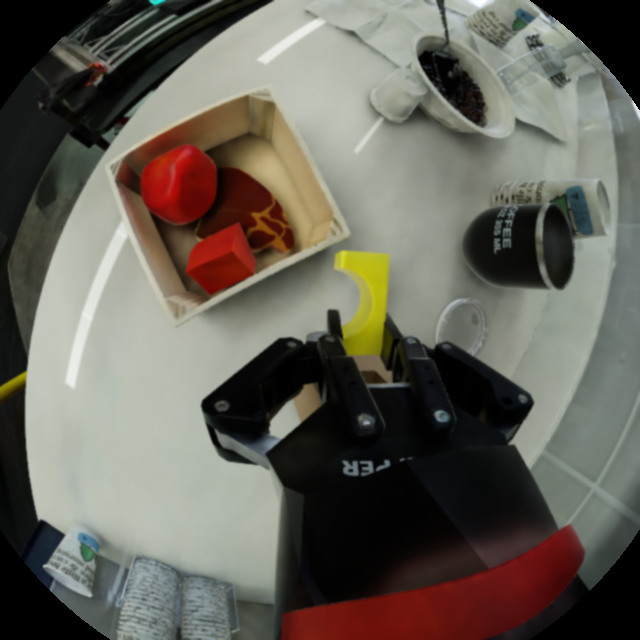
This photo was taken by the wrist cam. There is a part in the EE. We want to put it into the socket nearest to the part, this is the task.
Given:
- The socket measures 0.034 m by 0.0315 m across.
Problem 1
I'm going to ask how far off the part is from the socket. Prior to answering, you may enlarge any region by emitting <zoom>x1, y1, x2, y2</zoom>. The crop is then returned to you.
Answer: <zoom>260, 220, 460, 420</zoom>
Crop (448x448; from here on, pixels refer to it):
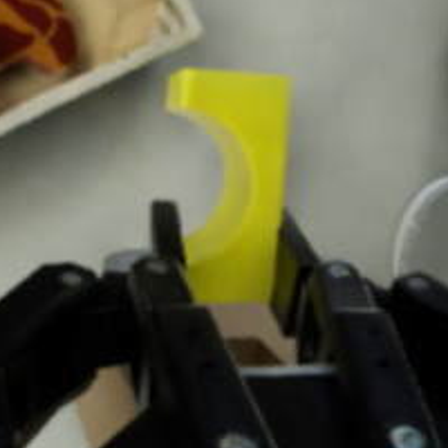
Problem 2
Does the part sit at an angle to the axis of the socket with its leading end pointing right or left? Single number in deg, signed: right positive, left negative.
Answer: +1
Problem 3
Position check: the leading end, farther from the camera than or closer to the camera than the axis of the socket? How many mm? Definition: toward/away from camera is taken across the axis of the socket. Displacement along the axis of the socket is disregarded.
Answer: Closer, 2.3 mm
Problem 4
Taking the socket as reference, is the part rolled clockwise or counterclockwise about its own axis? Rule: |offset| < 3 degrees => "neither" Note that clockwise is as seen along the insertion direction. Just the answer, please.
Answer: Clockwise
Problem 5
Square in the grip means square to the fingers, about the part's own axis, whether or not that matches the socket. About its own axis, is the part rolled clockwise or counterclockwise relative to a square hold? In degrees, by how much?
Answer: Counterclockwise, 2 degrees
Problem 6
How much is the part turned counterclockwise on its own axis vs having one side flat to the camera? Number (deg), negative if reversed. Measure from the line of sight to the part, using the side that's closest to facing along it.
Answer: +12
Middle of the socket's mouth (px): x=234, y=358
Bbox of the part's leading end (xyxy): [158, 273, 270, 304]
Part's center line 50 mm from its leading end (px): x=227, y=116
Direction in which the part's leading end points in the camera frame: [-0.05, 0.99, 0.15]
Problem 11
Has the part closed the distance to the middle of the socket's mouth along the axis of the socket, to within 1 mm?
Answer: No
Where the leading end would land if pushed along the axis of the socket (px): x=207, y=358
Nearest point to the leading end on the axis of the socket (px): x=243, y=289
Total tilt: 2 degrees
